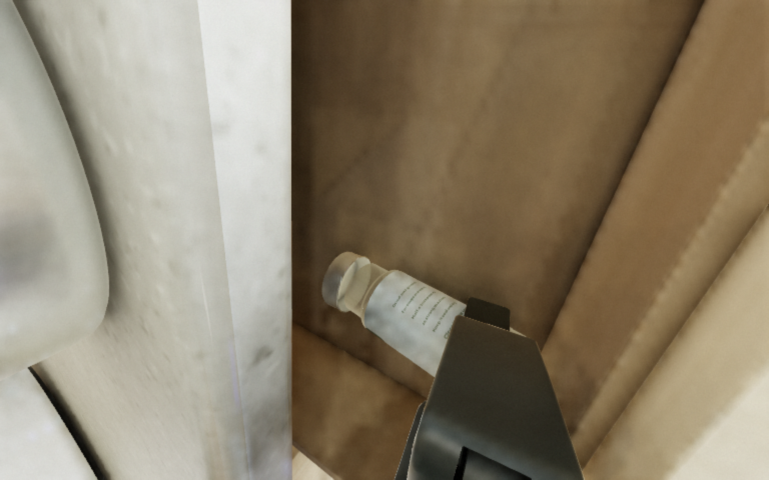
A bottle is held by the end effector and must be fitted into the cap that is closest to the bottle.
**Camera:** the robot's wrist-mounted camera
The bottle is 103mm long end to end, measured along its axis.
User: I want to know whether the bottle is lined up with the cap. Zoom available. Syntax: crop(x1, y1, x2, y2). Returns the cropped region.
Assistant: crop(270, 160, 470, 360)
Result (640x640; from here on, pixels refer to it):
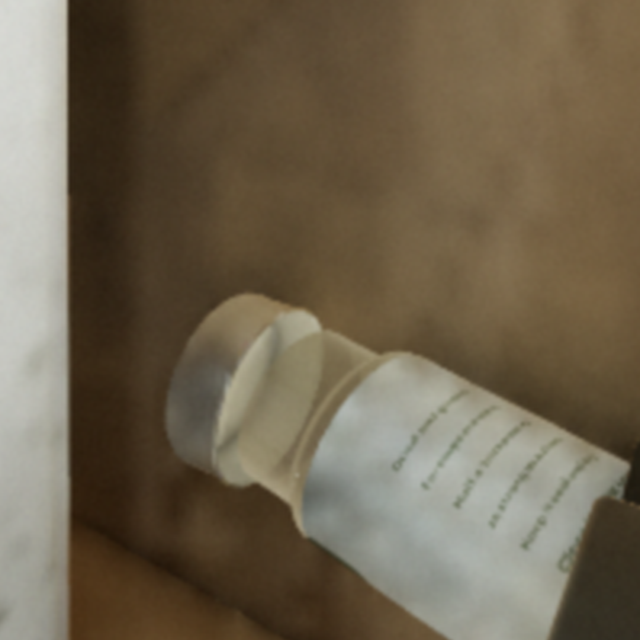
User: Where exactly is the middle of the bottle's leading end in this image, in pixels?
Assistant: (298, 406)
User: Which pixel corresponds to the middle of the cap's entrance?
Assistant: (273, 397)
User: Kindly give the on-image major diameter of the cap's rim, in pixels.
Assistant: 187
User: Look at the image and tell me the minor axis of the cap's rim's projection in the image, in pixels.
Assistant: 83
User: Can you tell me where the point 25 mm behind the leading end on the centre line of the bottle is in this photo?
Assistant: (389, 460)
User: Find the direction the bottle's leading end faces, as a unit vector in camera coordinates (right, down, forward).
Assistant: [-0.77, -0.35, 0.53]
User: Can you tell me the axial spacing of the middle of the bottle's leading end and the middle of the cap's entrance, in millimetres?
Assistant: 3.9
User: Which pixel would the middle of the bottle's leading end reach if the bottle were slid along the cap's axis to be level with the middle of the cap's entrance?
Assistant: (283, 400)
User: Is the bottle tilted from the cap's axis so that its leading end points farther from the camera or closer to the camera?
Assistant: farther
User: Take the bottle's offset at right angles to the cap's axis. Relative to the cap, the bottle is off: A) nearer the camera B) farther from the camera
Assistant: B
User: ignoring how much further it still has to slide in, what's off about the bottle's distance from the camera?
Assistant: it's too far
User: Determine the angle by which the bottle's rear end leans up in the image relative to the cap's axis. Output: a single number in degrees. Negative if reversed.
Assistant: -7
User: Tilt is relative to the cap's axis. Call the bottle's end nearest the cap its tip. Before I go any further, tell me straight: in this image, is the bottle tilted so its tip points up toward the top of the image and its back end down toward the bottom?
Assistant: Yes
